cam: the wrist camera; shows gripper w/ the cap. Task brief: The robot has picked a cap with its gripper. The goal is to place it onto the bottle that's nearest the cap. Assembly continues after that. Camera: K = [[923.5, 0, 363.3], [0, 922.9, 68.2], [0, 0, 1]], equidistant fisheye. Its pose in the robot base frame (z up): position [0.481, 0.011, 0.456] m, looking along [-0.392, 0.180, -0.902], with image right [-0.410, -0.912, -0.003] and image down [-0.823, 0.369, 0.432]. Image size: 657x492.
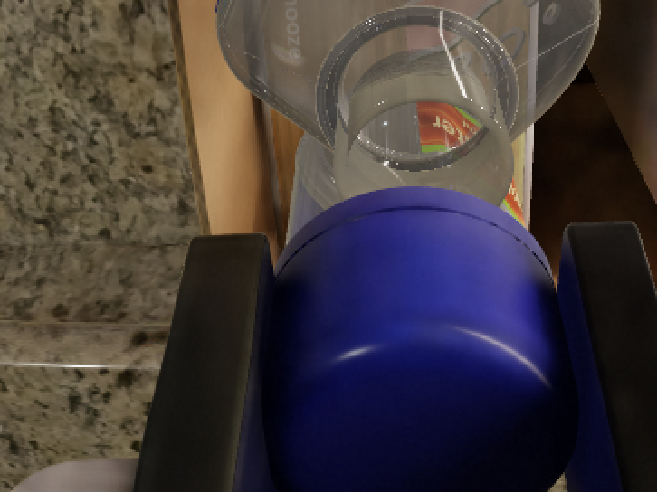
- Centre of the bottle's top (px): (424, 170)
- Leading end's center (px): (411, 305)
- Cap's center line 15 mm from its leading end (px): (415, 404)
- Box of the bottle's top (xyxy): [334, 90, 514, 242]
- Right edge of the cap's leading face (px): (553, 293)
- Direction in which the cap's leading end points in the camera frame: [0.02, -0.41, 0.91]
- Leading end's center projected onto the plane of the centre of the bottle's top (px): (401, 148)
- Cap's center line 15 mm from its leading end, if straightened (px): (417, 407)
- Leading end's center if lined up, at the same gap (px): (440, 330)
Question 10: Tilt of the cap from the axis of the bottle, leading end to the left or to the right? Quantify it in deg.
1° right
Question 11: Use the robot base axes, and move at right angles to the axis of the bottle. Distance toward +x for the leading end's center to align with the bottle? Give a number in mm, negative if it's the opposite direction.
-4.6
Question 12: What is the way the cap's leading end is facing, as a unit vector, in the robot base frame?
[-0.03, 0.00, -1.00]
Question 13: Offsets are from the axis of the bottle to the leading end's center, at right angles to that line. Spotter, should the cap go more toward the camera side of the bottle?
No
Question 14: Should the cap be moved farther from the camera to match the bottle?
Yes
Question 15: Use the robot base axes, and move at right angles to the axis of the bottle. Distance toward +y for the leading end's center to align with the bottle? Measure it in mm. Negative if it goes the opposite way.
-1.5
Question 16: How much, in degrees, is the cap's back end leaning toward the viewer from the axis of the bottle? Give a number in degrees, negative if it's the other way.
2
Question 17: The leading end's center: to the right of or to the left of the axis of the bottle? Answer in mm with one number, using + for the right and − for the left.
-2.8
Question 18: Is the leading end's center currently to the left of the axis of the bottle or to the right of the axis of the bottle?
Left
